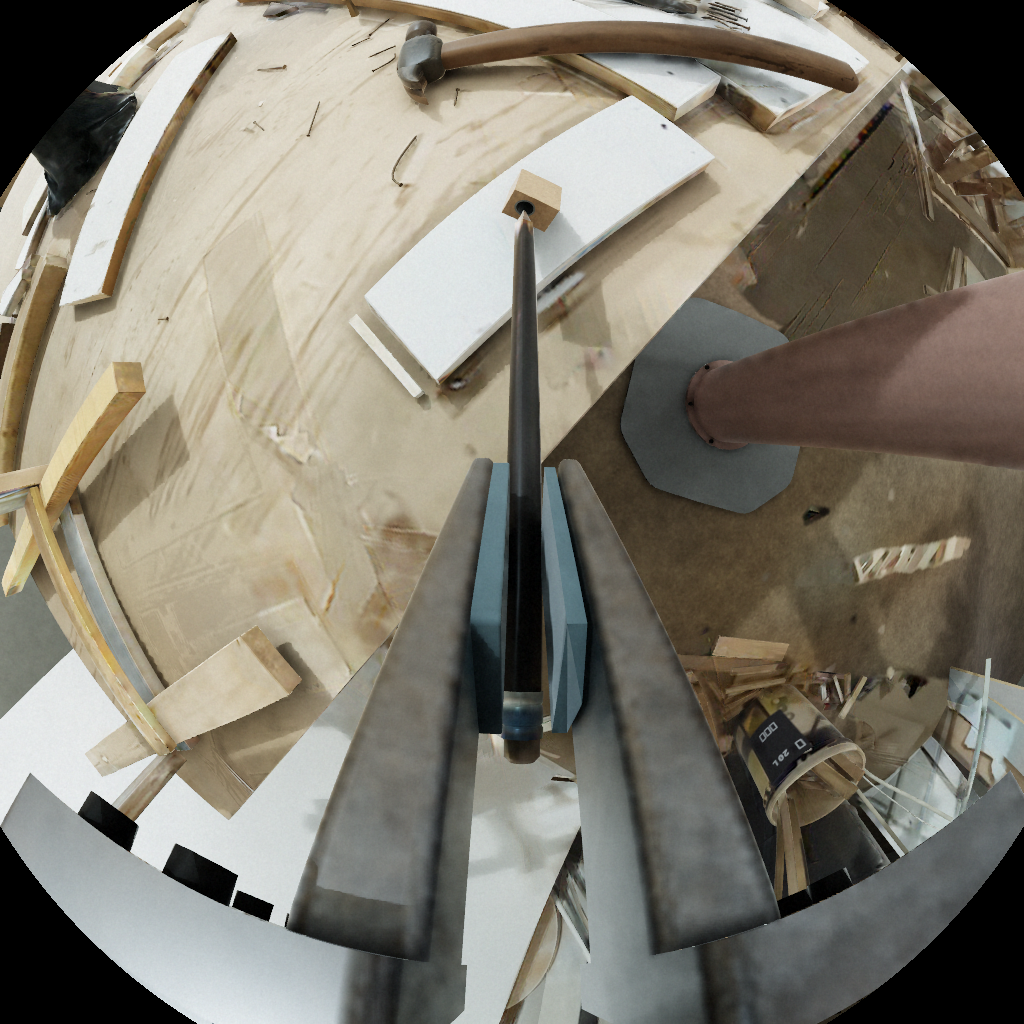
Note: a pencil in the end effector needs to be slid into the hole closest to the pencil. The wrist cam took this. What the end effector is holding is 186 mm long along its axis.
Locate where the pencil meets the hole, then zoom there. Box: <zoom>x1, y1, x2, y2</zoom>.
<zoom>480, 170, 580, 270</zoom>
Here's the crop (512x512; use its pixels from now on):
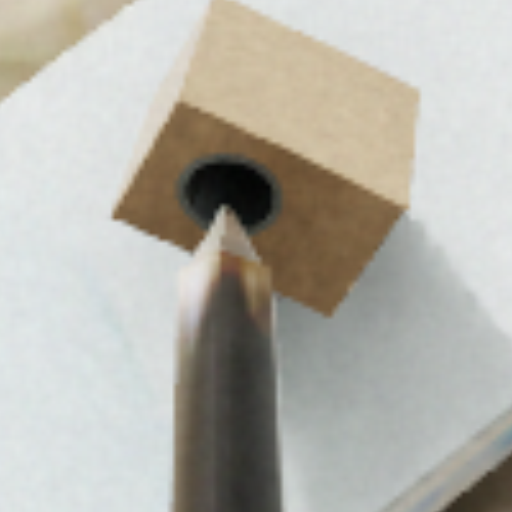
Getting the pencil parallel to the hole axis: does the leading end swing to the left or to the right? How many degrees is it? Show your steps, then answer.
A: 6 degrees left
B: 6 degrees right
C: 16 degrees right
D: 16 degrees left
Leading end at x=226, y=209
30 mm back along its center line: x=227, y=379
If it were straight, that would be at x=183, y=378
The difference has a component of 42.3 px to the right
At about 14.12 px/mm, that's 42.3 / 14.12 = 3.0 mm
Its tail end leans asin(3.0 / 30) = 6° that way, so its leading end points to the left
=> B
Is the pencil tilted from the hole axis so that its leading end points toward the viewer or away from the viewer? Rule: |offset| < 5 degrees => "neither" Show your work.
If it were straight, the pencil would be seen about 26° from end-on
It's seen about 25° from end-on
Its tail end leans 26 - 25 = 1° toward the viewer, so its leading end points away from the viewer
=> neither
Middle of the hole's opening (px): x=229, y=195
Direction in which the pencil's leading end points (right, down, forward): [0.02, -0.92, 0.39]
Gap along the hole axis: 1.1 mm
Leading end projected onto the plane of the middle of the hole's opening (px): x=228, y=204
